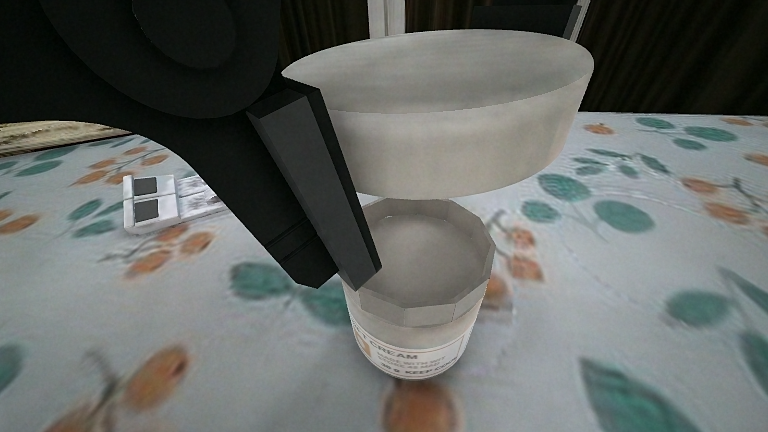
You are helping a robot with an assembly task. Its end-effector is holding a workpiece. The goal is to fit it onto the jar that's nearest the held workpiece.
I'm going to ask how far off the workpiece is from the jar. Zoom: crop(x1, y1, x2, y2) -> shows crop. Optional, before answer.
crop(230, 0, 650, 420)
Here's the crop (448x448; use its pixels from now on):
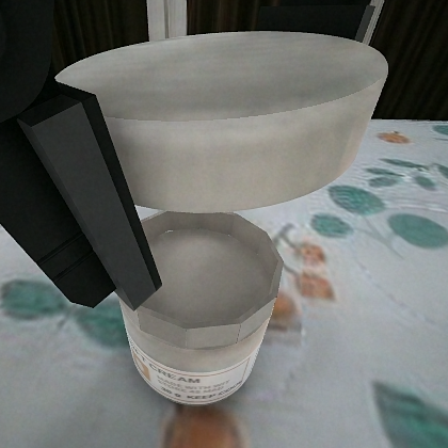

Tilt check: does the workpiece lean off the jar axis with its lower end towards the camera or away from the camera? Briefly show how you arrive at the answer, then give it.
Lower end at (203, 130)
10 mm back along its center line: (204, 76)
If it were straight, that would be at (206, 75)
The difference has a component of 0.6 px towards the camera
At about 1.16 px/mm, that's 0.6 / 1.16 = 0.5 mm
Its upper end leans asin(0.5 / 10) = 3° that way, so its lower end points away from the camera
Final answer: away
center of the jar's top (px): (195, 253)
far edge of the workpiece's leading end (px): (205, 89)
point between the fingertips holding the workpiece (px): (208, 207)
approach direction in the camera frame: [0.04, 0.77, 0.64]
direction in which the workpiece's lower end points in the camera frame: [0.09, 0.73, 0.67]
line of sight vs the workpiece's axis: 67°
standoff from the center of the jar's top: 36.1 mm
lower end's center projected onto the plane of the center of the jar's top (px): (197, 254)
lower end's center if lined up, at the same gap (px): (200, 129)
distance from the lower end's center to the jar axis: 0.7 mm
